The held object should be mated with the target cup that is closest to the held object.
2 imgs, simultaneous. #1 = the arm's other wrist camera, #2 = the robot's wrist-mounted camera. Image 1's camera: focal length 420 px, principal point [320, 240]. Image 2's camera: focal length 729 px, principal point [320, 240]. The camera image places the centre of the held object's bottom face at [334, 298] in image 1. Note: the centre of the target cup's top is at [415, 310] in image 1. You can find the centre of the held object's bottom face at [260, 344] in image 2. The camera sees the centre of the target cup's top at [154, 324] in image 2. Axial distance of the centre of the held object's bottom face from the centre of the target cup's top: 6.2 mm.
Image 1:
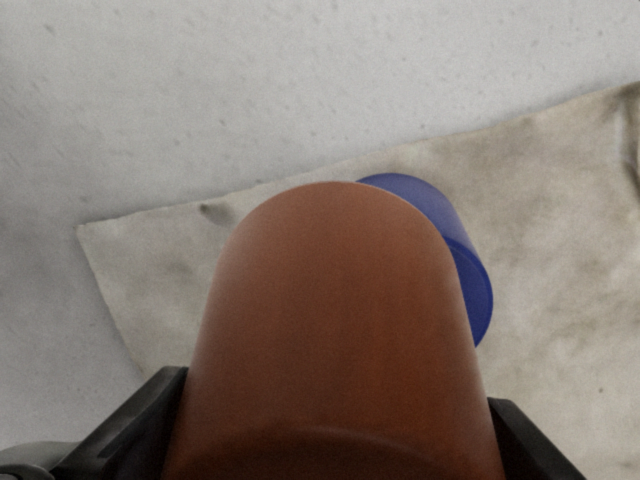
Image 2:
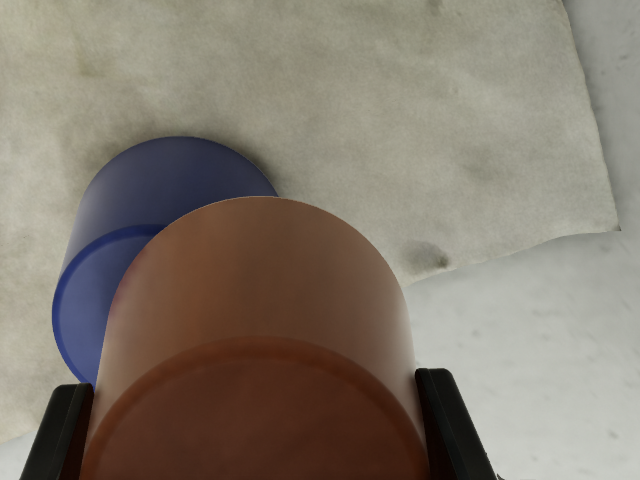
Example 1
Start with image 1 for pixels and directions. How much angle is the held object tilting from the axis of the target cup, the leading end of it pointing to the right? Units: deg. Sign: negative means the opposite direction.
1
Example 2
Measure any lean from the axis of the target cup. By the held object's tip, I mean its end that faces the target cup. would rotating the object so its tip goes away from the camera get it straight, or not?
yes
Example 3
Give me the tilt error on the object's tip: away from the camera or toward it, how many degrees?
Toward the camera, 6°
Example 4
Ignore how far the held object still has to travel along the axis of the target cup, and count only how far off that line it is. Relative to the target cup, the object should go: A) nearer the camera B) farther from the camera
B
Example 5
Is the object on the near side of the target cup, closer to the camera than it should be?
Yes
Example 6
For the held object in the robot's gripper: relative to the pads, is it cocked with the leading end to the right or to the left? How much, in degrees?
left, 1°
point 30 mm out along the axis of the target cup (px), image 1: [435, 355]
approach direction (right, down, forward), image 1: [0.04, -0.25, 0.97]
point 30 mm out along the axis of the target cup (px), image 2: [135, 375]
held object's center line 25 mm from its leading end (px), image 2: [260, 378]
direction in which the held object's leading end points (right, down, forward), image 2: [-0.07, -0.17, 0.98]
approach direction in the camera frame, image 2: [-0.08, -0.27, 0.96]
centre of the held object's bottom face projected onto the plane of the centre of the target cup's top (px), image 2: [260, 335]
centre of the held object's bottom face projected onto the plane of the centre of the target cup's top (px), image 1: [334, 291]
